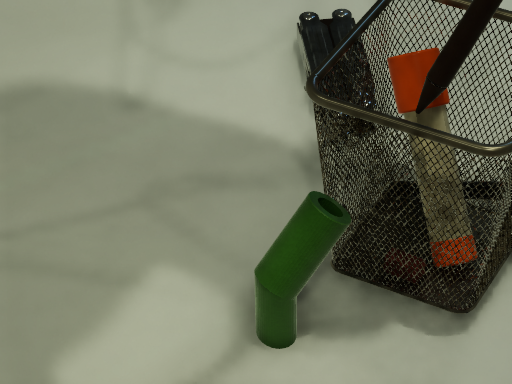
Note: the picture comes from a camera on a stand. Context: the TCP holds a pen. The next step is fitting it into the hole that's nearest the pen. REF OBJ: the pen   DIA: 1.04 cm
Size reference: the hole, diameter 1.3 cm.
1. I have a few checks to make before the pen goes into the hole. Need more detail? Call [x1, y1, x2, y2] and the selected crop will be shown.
[212, 0, 512, 300]
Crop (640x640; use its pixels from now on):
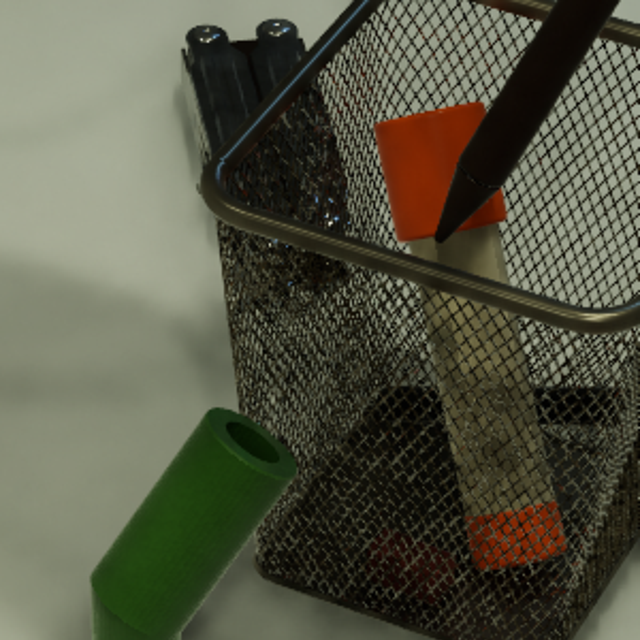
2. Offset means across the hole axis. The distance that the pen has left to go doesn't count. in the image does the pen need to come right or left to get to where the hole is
left
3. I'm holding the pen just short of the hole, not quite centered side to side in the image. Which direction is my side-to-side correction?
Leftward.
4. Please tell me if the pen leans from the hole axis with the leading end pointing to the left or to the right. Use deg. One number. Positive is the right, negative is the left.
3.8
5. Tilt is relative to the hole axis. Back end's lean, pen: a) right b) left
b
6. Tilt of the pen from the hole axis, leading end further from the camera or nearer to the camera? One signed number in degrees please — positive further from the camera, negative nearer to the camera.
4.8
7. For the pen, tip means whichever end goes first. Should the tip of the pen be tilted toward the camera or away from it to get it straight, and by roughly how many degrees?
Toward the camera, 4.8°
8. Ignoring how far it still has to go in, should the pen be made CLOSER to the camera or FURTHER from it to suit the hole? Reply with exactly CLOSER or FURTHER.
CLOSER
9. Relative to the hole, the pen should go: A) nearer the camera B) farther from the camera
A
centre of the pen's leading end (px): (438, 240)
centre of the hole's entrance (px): (252, 442)
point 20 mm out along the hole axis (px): (307, 366)
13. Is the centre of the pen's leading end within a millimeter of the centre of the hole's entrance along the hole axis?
no
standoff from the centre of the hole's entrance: 56.0 mm
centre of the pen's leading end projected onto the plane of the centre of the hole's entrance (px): (280, 456)
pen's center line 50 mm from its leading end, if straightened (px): (585, 38)
